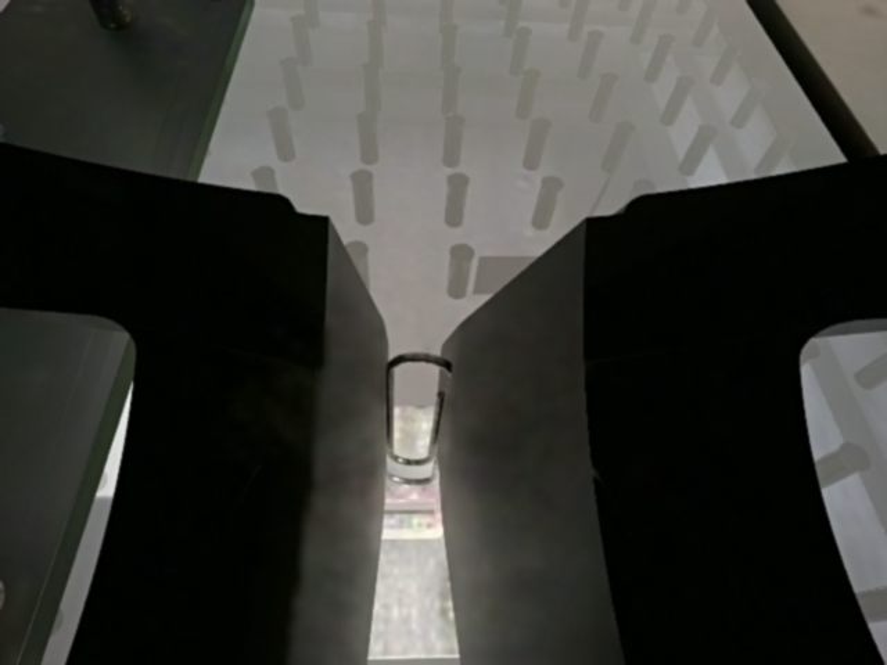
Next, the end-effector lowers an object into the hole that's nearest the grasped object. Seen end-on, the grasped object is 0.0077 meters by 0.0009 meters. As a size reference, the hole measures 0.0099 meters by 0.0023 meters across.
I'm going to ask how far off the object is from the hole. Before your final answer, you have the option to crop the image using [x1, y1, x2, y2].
[330, 390, 500, 560]
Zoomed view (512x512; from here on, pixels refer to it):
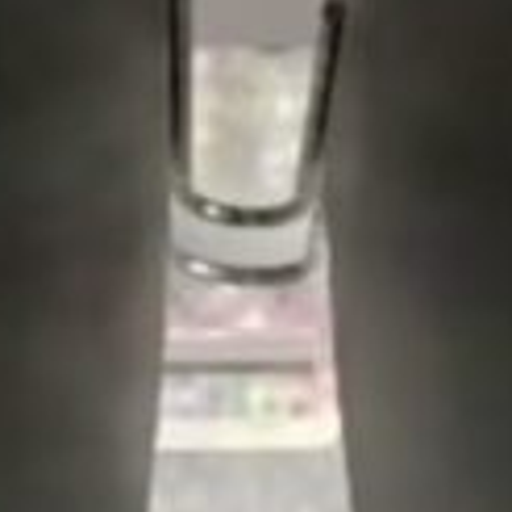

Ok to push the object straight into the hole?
No. Roll the object 6° counterclockwise, as seen from its tail end. Then slide it straight in.
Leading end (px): (236, 278)
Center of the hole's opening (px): (226, 349)
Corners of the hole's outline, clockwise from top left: (131, 327), (321, 326), (321, 371), (129, 373)
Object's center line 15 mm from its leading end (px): (246, 154)
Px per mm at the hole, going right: 19.5
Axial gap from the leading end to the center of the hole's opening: 10 mm
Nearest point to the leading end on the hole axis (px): (226, 287)
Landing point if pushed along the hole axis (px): (235, 342)
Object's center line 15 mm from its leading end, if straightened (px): (240, 155)
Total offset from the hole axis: 1 mm
